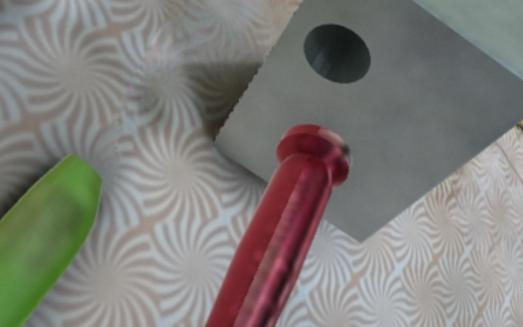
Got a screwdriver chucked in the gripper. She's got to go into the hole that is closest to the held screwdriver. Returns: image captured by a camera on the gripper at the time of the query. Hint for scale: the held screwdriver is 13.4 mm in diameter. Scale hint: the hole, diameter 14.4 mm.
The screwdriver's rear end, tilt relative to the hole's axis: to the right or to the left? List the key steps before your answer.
Leading end at [317, 149]
30 mm back along its center line: [259, 280]
If it were straight, that would be at [249, 281]
The difference has a component of 8.3 px to the right
At about 6.58 px/mm, that's 8.3 / 6.58 = 1.3 mm
Its rear end leans asin(1.3 / 30) = 2° that way, so its leading end points to the left
So: Right
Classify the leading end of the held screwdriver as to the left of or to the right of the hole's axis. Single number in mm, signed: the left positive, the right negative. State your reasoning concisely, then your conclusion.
Leading end at [317, 149], hole at [336, 54]
Gap along the axis ≈ 25.5 mm
Pushed straight in, it lands at [360, 66]
Its miss has a component of 26.8 px to the right
Scale that way ≈ 4.89 px/mm
Offset = 26.8 / 4.89 = 5.5 mm
So: -5.5
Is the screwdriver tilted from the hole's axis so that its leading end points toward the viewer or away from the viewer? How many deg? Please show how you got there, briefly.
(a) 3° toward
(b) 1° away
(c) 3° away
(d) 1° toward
If it were straight, the screwdriver would be seen about 49° from end-on
It's seen about 46° from end-on
Its rear end leans 49 - 46 = 3° toward the viewer, so its leading end points away from the viewer
So: c
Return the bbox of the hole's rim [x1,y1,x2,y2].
[303, 23, 370, 83]
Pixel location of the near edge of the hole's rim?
[349, 29]
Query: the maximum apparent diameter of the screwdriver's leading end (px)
75
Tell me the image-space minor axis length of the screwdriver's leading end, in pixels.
52
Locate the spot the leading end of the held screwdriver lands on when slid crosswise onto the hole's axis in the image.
[290, 136]
